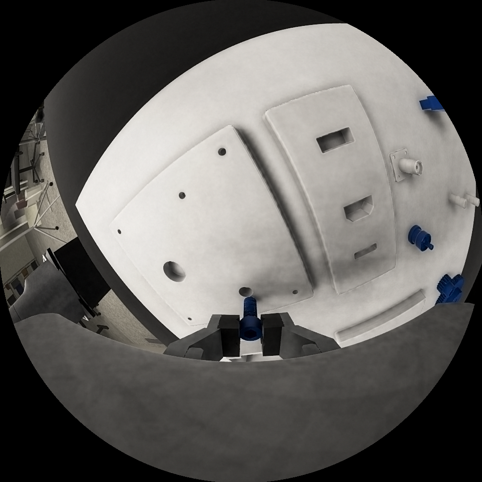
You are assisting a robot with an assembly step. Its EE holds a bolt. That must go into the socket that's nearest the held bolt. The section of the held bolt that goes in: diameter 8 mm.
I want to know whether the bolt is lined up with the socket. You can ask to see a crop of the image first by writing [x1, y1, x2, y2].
[210, 260, 310, 360]
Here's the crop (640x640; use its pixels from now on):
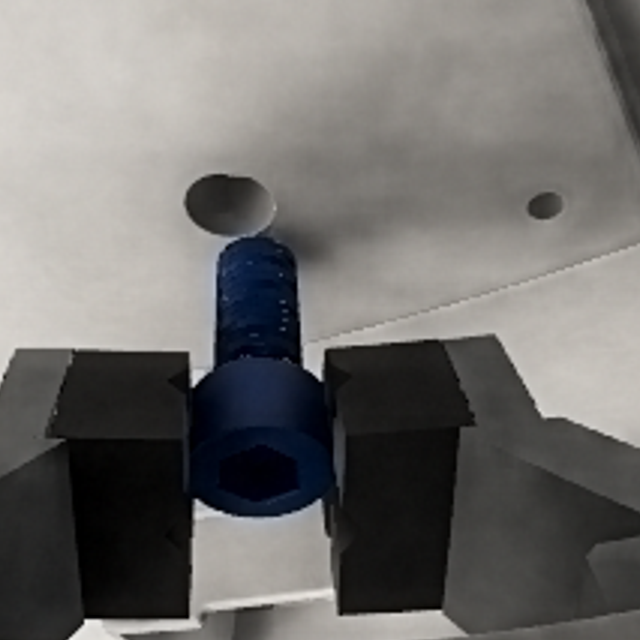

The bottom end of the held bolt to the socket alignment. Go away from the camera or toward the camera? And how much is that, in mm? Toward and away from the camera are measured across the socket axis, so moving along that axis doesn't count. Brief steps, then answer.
Leading end at x=256, y=263, socket at x=229, y=206
Gap along the axis ≈ 2.6 mm
Pushed straight in, it lands at x=258, y=245
Its miss has a component of 34.4 px away from the camera
Scale that way ≈ 6.77 px/mm
Offset = 34.4 / 6.77 = 5.1 mm
Answer: toward, 5.1 mm

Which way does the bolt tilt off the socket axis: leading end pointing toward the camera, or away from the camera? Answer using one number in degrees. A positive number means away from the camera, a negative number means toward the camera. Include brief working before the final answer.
If it were straight, the bolt would be seen about 47° from end-on
It's seen about 39° from end-on
Its back end leans 47 - 39 = 8° toward the camera, so its leading end points away from the camera
Answer: 8

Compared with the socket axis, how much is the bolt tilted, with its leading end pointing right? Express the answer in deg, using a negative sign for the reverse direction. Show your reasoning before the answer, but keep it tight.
Leading end at x=256, y=263
20 mm back along its center line: x=258, y=404
If it were straight, that would be at x=235, y=422
The difference has a component of 20.0 px right
At about 11.43 px/mm, that's 20.0 / 11.43 = 1.7 mm
Its back end leans asin(1.7 / 20) = 5° that way, so its leading end points left
Answer: -5

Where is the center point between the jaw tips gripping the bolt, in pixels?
x=256, y=410

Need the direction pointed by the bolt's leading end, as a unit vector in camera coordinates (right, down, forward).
[0.03, -0.32, 0.95]
